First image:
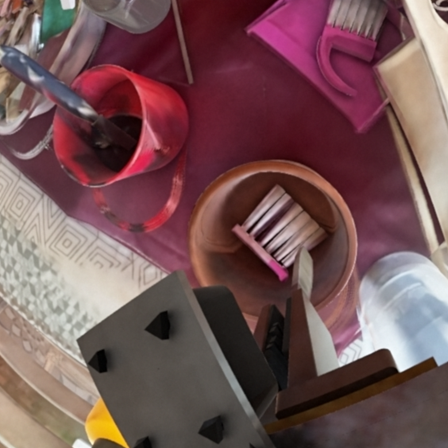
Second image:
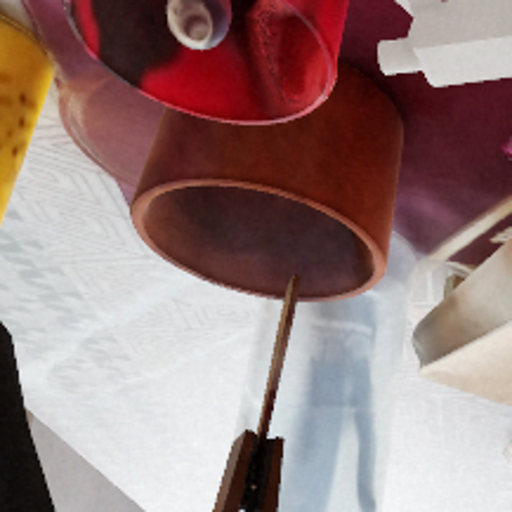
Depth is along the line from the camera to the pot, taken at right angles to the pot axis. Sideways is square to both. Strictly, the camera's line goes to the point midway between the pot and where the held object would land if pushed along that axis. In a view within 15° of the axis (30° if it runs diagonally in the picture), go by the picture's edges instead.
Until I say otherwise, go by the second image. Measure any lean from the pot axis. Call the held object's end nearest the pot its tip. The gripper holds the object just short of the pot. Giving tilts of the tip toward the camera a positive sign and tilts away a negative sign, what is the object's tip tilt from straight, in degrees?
-4°
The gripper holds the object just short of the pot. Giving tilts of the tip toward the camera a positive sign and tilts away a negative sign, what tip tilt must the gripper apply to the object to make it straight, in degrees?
+4°
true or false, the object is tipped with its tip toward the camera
false
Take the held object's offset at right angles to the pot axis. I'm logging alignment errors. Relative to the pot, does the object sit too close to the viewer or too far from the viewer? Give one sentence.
It sits too far from the viewer.
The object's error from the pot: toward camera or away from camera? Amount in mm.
Away from camera, 18 mm.
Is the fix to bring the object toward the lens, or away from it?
Toward the lens, 18 mm.
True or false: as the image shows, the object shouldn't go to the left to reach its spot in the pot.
False
